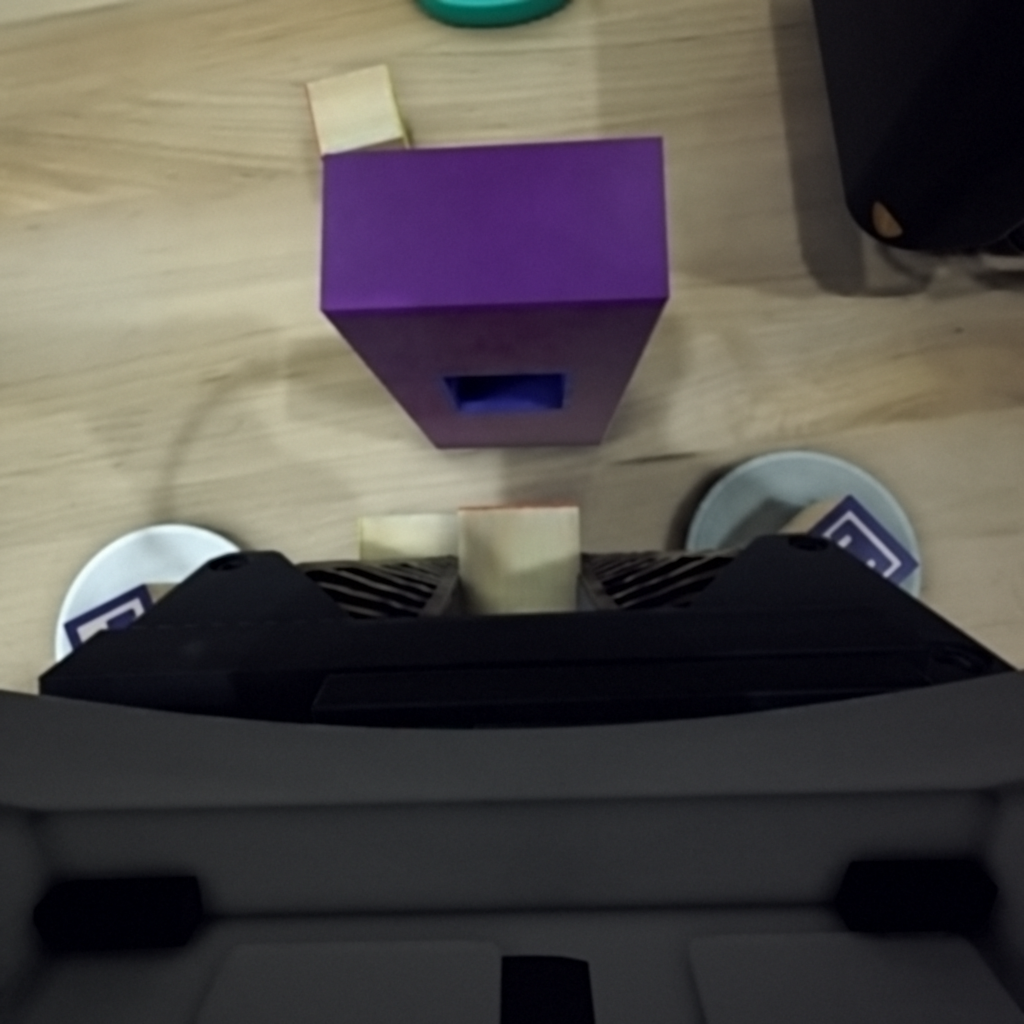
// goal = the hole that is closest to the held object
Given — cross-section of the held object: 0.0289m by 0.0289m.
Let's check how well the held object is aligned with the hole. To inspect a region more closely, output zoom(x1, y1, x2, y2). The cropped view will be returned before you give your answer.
zoom(320, 320, 710, 710)
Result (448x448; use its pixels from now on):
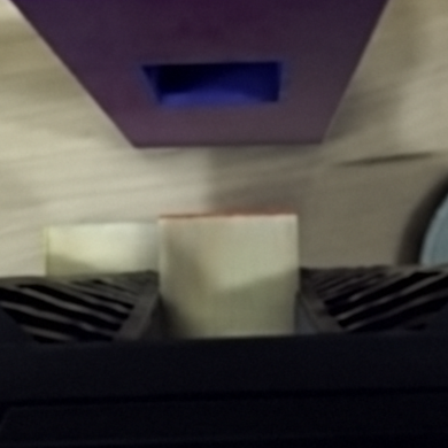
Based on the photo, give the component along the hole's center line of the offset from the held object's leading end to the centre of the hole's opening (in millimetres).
30.7 mm
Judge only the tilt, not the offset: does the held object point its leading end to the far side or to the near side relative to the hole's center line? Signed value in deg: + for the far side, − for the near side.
-1
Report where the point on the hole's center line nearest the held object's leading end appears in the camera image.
(217, 217)
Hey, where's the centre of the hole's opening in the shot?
(215, 85)
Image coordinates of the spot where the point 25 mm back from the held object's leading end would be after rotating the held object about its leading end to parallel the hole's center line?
(229, 328)
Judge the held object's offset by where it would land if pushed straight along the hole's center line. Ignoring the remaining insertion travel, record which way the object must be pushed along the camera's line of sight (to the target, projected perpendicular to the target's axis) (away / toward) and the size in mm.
Toward, 3.3 mm
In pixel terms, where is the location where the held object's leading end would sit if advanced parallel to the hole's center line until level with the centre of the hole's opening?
(225, 89)
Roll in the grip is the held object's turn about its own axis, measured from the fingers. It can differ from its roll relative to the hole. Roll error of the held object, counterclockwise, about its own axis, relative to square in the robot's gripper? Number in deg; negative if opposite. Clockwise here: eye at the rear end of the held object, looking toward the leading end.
-1
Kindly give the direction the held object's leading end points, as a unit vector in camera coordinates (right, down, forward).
[-0.03, -1.00, 0.09]
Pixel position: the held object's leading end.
(227, 219)
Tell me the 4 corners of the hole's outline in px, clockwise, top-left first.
(140, 65), (283, 60), (278, 102), (160, 105)
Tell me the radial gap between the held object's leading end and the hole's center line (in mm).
4.0 mm
